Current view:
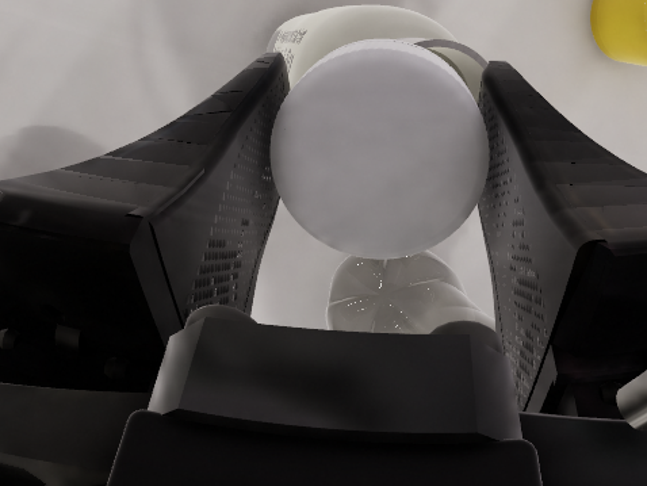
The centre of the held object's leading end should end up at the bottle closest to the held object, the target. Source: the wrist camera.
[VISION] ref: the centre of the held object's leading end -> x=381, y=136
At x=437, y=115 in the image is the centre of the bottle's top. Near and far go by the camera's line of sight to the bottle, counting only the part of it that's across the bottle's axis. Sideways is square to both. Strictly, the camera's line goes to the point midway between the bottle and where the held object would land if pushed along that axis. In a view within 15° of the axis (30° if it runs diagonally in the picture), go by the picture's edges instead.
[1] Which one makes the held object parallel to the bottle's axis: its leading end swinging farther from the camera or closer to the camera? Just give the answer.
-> Closer

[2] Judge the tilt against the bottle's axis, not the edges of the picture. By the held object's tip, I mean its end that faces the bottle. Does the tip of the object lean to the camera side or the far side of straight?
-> It leans to the far side, by 15°.

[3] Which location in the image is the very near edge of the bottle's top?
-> x=369, y=86

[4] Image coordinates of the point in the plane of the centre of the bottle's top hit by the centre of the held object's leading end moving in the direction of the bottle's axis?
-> x=370, y=130

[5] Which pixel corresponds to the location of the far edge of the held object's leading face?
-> x=469, y=175

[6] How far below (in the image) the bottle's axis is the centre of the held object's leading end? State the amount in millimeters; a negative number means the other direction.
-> 9

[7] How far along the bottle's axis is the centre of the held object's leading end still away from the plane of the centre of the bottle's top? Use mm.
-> 9 mm

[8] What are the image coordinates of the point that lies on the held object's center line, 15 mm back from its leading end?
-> x=379, y=156

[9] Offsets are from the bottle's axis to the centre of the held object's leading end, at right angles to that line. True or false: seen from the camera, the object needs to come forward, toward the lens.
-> False

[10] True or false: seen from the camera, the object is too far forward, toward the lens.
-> True

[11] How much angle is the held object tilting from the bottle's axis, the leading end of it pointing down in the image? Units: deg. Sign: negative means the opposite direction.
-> -11

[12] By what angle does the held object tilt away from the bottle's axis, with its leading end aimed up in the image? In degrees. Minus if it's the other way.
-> 11

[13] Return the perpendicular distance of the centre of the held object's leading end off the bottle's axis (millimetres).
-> 15 mm
